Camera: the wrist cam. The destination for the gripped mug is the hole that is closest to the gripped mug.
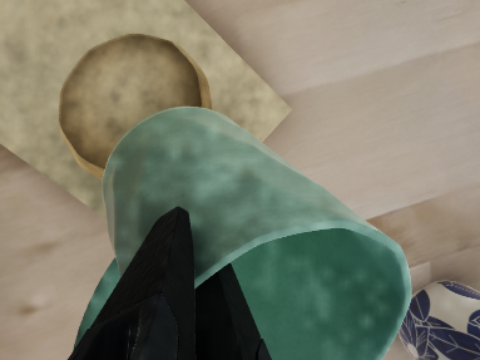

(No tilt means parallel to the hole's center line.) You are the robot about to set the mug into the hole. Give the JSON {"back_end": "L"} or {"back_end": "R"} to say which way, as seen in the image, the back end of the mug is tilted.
{"back_end": "R"}
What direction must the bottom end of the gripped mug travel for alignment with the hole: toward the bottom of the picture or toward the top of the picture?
up
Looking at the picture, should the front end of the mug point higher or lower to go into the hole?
lower
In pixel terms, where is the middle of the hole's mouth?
(137, 114)
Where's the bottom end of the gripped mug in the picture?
(176, 176)
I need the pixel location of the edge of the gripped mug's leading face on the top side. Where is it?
(181, 105)
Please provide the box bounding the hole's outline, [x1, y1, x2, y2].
[58, 33, 212, 186]
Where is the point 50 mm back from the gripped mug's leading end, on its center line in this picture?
(218, 241)
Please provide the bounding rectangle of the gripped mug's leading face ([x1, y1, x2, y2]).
[102, 106, 245, 238]
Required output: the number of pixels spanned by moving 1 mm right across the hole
2.1
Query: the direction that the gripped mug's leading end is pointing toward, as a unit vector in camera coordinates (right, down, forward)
[-0.29, -0.48, 0.83]
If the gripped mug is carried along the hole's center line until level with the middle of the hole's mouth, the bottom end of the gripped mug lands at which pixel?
(167, 161)
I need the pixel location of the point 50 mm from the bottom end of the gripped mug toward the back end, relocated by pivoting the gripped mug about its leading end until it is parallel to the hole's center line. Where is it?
(209, 224)
